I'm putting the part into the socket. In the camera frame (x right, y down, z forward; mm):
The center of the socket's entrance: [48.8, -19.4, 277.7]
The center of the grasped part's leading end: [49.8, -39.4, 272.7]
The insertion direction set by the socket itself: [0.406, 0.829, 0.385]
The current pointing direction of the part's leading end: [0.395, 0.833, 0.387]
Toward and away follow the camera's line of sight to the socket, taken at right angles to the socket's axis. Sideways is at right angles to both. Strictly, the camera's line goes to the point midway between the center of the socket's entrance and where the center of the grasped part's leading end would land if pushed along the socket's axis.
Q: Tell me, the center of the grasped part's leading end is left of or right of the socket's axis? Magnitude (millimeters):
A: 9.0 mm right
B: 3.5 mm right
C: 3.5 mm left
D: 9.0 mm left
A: A
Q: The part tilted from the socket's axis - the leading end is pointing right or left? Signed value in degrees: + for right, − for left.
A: -0.7
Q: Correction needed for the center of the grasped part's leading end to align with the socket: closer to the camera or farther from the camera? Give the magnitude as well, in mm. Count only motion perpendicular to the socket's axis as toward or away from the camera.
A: Closer, 4.2 mm
